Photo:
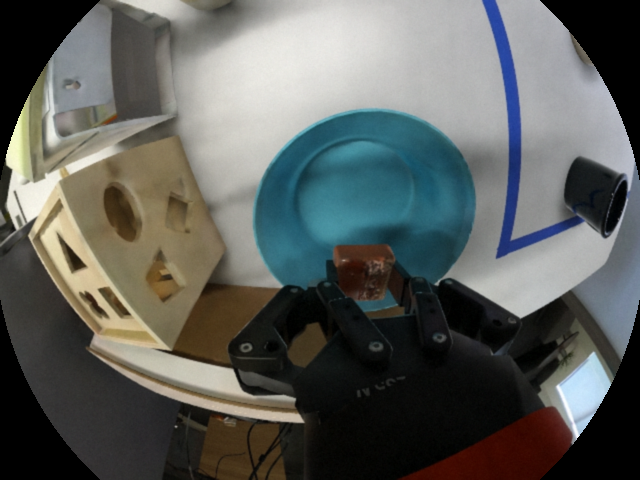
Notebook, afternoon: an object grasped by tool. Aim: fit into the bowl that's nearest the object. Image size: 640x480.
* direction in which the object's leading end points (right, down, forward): [-0.01, -0.51, 0.86]
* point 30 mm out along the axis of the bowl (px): (381, 258)
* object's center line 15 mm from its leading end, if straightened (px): (361, 280)
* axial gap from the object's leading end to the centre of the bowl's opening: 3 mm
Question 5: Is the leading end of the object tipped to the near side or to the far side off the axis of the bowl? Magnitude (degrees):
far side, 1°
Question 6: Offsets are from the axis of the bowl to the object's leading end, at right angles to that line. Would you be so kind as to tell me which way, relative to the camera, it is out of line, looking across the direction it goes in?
Away from the camera
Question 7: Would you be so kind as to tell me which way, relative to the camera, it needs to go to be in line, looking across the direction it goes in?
Toward the camera
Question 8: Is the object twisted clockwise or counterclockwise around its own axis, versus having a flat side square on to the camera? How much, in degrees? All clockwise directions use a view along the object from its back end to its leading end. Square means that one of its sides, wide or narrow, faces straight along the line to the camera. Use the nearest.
clockwise, 17°
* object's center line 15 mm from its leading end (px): (361, 280)
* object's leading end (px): (358, 268)
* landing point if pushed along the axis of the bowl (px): (358, 265)
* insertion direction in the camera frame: [0.01, -0.53, 0.85]
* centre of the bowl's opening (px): (372, 234)
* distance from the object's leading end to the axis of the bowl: 31 mm
